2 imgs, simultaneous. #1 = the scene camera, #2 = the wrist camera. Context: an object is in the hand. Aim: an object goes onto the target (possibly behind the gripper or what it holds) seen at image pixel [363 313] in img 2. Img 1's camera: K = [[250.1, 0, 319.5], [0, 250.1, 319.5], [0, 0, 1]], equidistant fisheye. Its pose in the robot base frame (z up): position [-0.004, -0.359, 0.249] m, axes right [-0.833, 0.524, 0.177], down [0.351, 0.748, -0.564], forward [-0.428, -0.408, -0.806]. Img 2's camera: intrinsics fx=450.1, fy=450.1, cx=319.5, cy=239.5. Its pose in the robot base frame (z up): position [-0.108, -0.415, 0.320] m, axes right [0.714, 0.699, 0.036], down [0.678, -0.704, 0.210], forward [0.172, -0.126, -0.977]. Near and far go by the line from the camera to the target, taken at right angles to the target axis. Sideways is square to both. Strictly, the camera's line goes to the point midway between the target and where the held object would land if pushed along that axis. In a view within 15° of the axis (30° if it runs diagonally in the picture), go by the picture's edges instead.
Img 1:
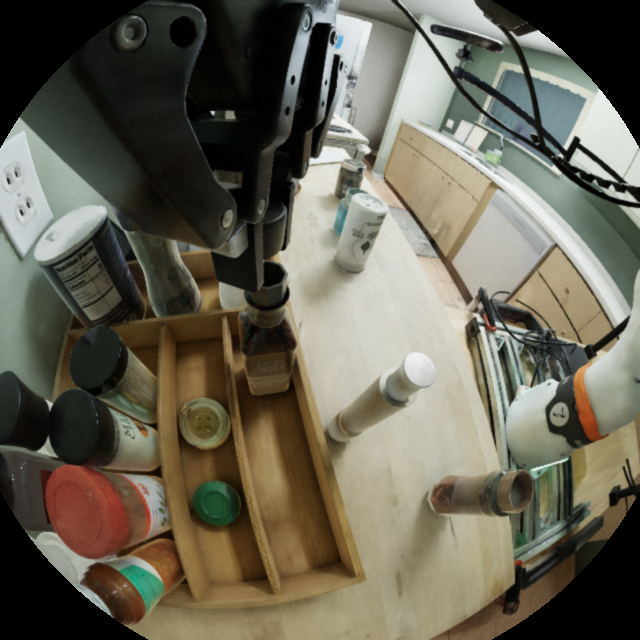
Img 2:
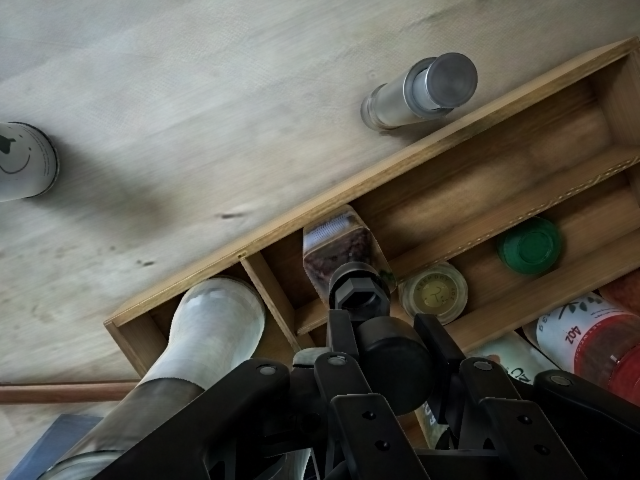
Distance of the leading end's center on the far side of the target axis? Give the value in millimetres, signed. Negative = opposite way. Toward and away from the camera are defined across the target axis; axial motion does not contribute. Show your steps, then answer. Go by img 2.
Img 2: leading end at (383, 352), target at (363, 313)
Img 1: leading end at (254, 242), target at (267, 273)
Let g be the gap along the axis, d the offset away from img 2's camera, and s the offset to the right in img 2
s ≈ 1.9 mm
In img 2 it looks 14.8 mm out along the axis: 0.39 g + 0.92 d - 0.01 s = 14.8
In img 1 it looks 14.7 mm out along the axis: 0.71 g - 0.71 s = 14.7
Solving: g = 22.6 mm, d = 6.5 mm
Answer: 6.5

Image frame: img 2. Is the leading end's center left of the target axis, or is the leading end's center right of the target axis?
right

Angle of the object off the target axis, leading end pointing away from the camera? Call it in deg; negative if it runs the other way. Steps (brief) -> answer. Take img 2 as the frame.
If it were straight, the object would be seen about 28° from end-on
It's seen about 29° from end-on
Its rear end leans 29 - 28 = 1° farther from the camera, so its leading end points closer to the camera
Answer: -1
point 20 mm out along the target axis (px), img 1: (268, 244)
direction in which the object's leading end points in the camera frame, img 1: [-0.16, 0.56, 0.81]
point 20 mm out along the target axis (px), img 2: (371, 334)
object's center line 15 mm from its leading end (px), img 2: (392, 374)
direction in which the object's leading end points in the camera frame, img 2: [-0.04, -0.22, 0.97]
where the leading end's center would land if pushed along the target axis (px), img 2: (373, 326)
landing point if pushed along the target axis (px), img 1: (254, 276)

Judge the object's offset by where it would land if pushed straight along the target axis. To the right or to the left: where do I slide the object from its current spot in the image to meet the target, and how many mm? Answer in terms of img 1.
To the right, 6.7 mm

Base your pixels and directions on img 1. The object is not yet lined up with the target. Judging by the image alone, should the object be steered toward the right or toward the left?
Toward the right
